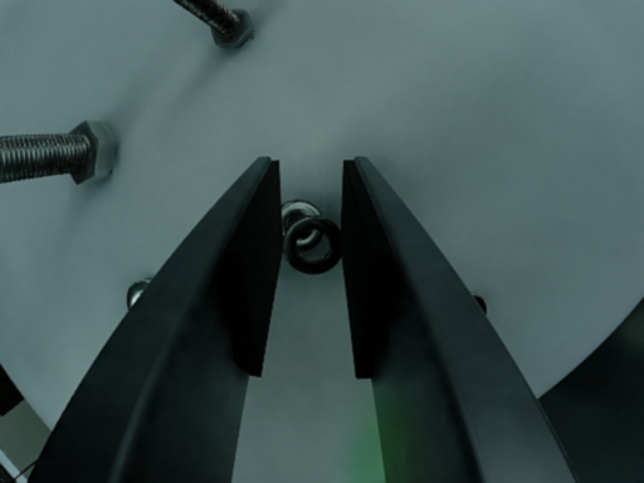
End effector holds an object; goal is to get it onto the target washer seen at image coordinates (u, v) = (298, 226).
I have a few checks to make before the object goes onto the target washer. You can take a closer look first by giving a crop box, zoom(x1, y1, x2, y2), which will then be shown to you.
zoom(230, 160, 410, 340)
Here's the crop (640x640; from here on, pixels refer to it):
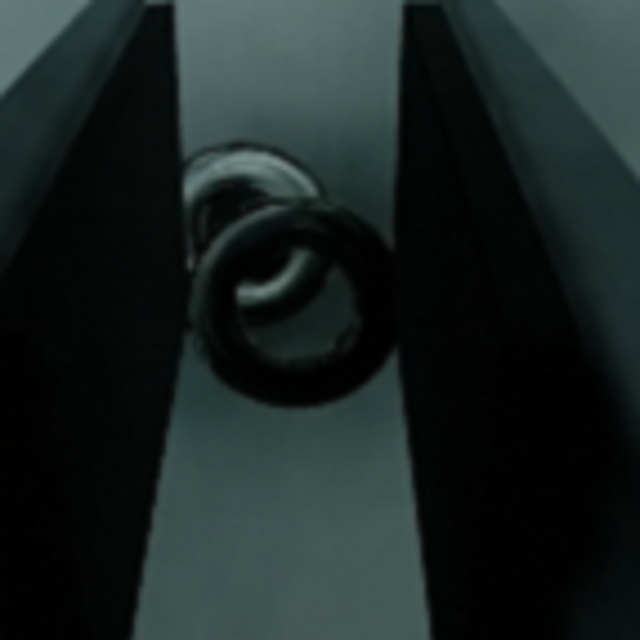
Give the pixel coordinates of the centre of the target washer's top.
(241, 237)
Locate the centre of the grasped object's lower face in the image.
(295, 300)
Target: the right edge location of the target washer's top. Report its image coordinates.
(335, 240)
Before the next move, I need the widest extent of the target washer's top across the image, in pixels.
188 px
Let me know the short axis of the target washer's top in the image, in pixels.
177 px
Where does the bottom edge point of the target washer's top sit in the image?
(243, 328)
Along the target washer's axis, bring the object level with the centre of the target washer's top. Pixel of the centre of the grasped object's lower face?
(322, 264)
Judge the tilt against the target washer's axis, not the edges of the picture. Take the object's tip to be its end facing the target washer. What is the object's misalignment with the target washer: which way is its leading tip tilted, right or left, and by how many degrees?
Left, 10 degrees
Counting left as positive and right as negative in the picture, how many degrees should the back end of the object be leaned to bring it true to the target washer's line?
10°
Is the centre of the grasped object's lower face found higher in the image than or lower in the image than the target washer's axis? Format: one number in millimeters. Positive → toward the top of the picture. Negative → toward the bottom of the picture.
-2.6
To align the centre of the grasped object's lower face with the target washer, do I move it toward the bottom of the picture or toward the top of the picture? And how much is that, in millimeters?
up, 2.6 mm
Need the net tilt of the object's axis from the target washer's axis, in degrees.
10 deg
